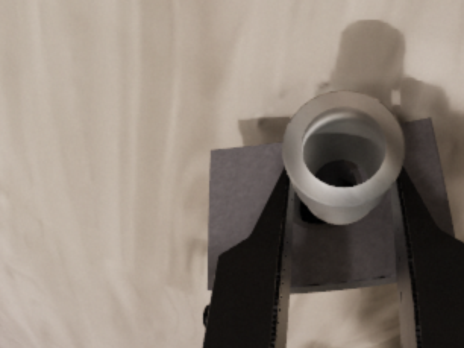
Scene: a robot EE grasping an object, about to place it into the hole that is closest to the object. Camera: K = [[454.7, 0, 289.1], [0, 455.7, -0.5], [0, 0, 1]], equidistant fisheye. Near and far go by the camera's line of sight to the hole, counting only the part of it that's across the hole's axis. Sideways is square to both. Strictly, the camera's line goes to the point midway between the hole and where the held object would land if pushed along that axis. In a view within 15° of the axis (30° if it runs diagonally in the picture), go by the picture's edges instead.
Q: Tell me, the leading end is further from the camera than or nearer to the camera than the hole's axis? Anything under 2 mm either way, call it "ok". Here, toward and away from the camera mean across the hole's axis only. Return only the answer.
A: nearer
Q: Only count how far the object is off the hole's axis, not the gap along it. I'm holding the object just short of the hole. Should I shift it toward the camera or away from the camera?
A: I should shift it away from the camera.
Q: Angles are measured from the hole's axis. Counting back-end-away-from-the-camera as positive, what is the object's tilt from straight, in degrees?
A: -9 degrees
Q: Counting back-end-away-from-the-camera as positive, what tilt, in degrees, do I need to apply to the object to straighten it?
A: 9 degrees
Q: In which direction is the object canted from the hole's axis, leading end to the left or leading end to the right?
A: left
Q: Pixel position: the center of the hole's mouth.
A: [319, 188]
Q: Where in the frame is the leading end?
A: [340, 187]
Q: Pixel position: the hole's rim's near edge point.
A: [336, 219]
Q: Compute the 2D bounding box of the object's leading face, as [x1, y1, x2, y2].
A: [302, 151, 378, 224]
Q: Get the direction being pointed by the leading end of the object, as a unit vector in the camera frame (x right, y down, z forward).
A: [0.09, 0.56, 0.82]
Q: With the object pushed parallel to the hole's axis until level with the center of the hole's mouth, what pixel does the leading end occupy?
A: [349, 207]
